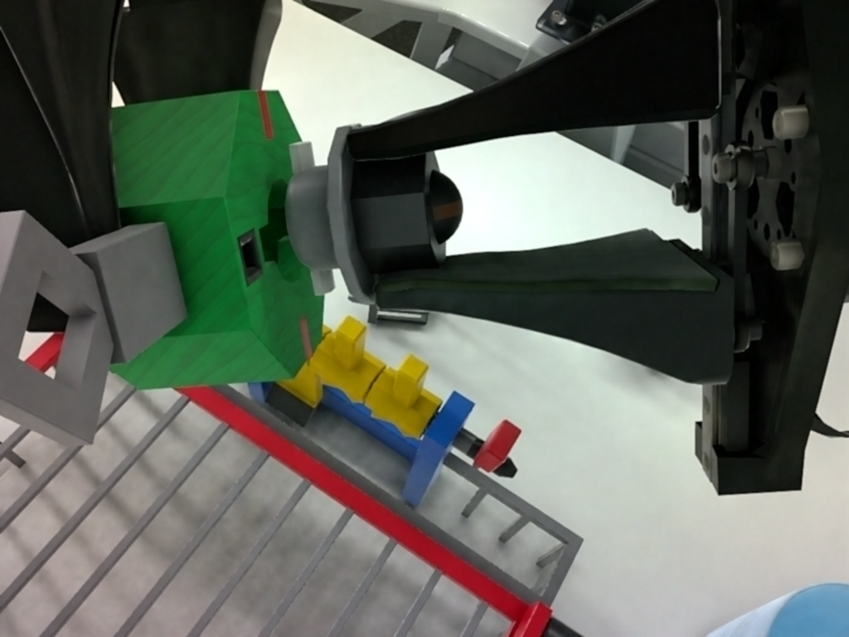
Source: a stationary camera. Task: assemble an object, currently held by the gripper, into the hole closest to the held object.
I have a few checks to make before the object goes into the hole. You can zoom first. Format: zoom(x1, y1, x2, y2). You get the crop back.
zoom(200, 30, 600, 430)
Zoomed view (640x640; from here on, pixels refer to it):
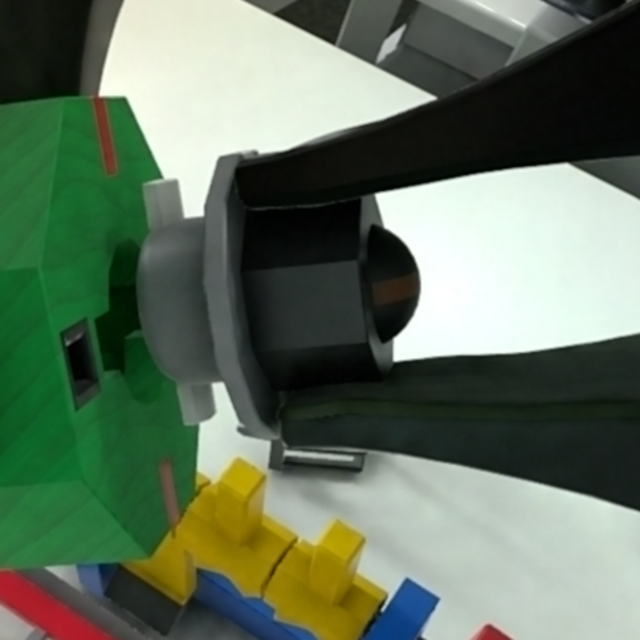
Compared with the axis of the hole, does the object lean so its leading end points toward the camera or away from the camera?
away
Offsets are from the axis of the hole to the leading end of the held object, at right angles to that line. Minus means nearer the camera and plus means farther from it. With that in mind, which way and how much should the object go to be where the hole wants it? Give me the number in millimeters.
+4.7 mm
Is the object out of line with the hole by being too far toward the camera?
Yes
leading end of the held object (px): [164, 304]
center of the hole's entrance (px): [138, 322]
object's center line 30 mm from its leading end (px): [364, 285]
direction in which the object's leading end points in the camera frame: [-0.98, 0.06, 0.19]
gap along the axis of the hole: 5.8 mm
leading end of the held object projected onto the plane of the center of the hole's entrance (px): [126, 308]
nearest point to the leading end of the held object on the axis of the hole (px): [175, 319]
